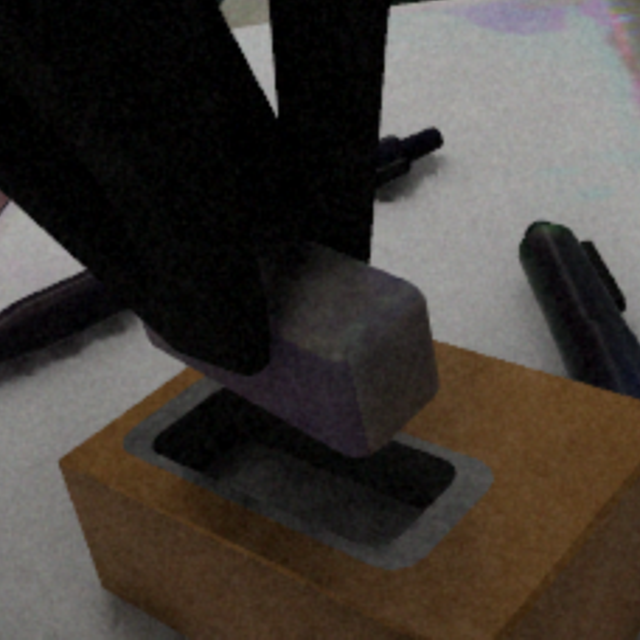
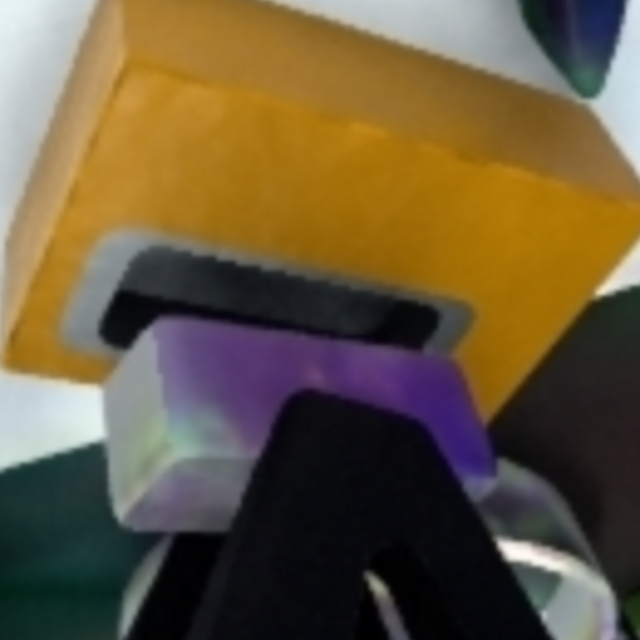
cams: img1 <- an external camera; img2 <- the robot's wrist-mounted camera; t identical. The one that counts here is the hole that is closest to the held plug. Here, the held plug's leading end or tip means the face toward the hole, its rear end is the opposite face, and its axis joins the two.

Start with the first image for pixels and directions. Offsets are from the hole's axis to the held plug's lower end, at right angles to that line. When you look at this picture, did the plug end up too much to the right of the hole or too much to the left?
right

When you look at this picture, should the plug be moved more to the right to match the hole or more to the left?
left

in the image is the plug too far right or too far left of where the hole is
too far right

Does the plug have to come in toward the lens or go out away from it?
in

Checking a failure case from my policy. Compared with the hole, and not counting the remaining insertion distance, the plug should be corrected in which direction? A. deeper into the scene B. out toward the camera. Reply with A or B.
B

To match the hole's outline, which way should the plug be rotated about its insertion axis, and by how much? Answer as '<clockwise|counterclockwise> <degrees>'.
counterclockwise 4

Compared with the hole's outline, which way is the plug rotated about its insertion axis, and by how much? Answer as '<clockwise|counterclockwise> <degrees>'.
clockwise 4

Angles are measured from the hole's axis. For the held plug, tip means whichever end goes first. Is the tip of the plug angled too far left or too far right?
Too far right

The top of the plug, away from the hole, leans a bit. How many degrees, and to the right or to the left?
2° to the left

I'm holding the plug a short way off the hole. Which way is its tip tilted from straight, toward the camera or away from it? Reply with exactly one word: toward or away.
away

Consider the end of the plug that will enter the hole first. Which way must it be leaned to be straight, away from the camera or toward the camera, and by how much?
Toward the camera, 9°

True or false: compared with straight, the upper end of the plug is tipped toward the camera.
True
